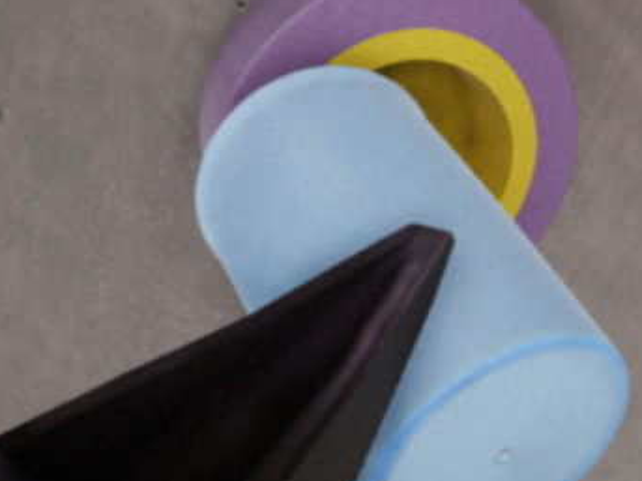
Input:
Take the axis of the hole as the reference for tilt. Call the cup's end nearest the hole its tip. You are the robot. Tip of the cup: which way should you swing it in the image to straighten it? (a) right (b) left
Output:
a
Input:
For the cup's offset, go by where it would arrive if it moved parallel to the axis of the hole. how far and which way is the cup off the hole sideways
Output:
34.1 mm left
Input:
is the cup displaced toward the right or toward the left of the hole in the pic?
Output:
toward the left
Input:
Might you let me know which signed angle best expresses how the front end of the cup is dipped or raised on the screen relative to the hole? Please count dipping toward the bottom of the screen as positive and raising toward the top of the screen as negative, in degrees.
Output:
-5°
